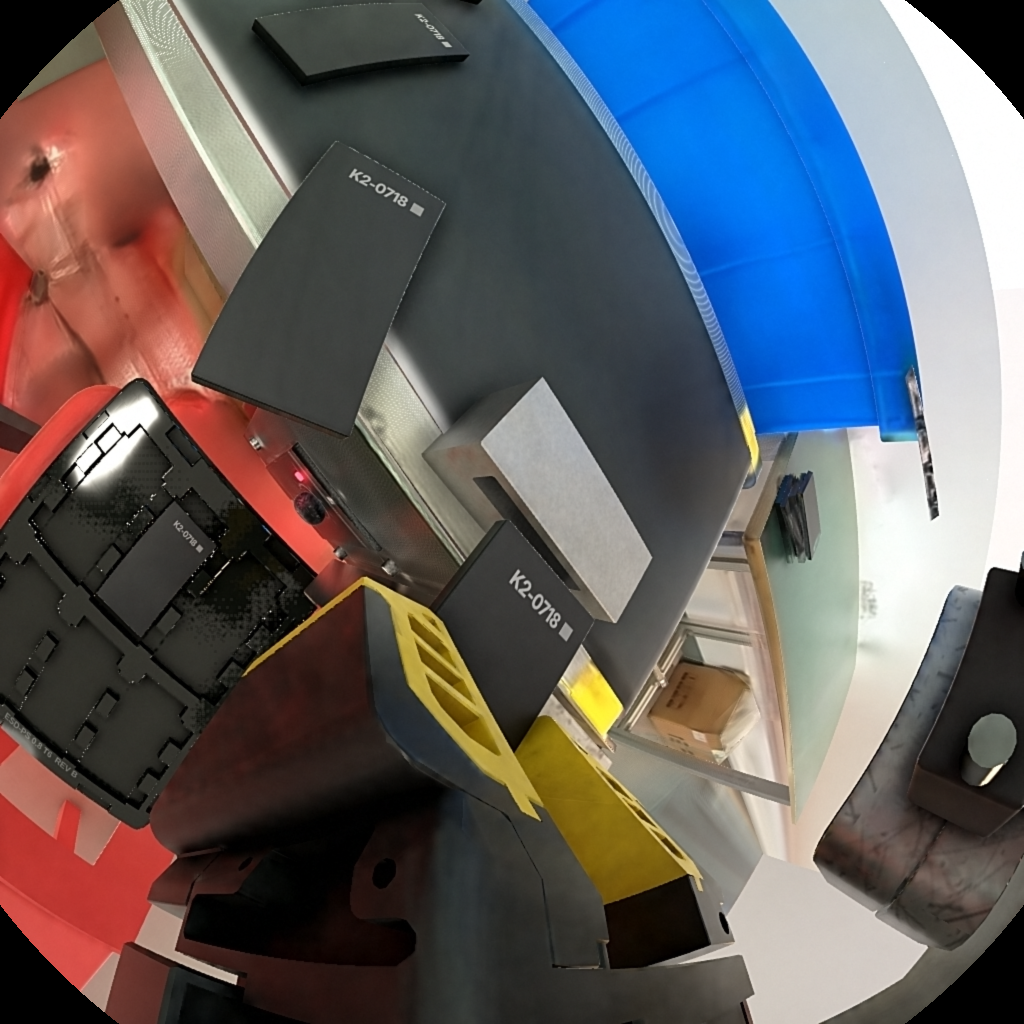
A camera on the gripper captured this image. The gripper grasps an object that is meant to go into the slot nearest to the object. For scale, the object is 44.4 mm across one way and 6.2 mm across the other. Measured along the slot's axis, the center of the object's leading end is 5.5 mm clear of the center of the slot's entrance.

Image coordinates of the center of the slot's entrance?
(529, 538)
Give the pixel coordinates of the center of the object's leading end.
(549, 573)
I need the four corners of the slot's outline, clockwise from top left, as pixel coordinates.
(471, 477), (493, 475), (581, 591), (558, 586)
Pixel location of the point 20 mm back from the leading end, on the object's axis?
(512, 628)
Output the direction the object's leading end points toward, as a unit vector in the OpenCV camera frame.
[0.53, -0.69, 0.49]
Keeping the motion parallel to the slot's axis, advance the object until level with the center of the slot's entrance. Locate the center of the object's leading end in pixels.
(559, 558)
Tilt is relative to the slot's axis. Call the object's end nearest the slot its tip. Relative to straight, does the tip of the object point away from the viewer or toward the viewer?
away
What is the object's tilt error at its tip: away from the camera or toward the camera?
The tip is off by 4° away from the camera.
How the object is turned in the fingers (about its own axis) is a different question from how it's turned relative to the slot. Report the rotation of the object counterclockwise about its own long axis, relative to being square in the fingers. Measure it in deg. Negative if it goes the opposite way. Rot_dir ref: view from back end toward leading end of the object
1
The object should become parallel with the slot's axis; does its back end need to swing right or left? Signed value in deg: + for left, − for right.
1
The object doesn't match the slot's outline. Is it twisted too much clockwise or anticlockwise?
anticlockwise
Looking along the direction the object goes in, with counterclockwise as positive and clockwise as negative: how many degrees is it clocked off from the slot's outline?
6°
